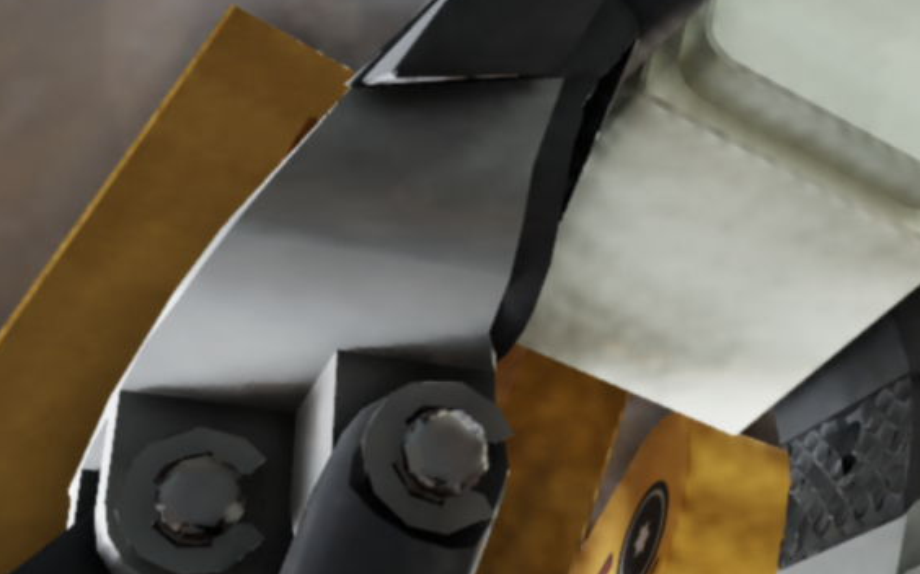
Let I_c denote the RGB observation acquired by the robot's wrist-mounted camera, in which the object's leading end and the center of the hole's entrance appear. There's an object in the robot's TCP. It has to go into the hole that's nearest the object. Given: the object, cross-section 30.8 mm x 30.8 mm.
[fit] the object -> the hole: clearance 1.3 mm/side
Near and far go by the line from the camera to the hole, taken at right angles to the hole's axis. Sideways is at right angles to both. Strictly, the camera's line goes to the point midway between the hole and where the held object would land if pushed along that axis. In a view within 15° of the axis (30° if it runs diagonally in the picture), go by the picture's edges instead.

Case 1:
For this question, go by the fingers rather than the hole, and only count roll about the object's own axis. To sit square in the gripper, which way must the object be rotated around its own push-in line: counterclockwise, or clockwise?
It must be rotated counterclockwise, by 8.6 degrees.
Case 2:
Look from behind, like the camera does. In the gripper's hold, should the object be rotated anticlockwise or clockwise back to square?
It should be rotated anticlockwise by 8.6 degrees.
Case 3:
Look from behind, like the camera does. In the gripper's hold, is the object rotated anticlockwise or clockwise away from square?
It's rotated clockwise by 8.6 degrees.
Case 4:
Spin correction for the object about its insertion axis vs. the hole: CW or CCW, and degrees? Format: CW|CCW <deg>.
CW 2.8
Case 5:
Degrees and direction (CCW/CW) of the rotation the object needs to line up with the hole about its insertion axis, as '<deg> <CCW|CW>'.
2.8 CW
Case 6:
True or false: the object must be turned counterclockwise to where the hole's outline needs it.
False
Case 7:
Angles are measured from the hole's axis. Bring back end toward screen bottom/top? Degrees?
Toward screen bottom, 4.8°
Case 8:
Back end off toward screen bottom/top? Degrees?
Toward screen top, 4.8°
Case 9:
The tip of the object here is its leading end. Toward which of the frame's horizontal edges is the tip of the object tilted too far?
Toward the bottom edge
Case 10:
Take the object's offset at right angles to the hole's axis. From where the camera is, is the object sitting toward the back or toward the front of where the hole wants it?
back
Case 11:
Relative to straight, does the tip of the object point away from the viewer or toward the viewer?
toward
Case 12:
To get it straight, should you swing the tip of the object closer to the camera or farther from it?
farther
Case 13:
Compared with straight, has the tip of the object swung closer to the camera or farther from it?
closer
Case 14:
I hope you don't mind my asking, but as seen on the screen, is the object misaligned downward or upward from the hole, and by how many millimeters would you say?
Downward, 15.7 mm
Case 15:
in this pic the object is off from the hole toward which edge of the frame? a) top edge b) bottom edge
b
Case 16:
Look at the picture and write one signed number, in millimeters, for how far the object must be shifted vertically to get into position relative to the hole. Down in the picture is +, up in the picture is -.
-15.7 mm
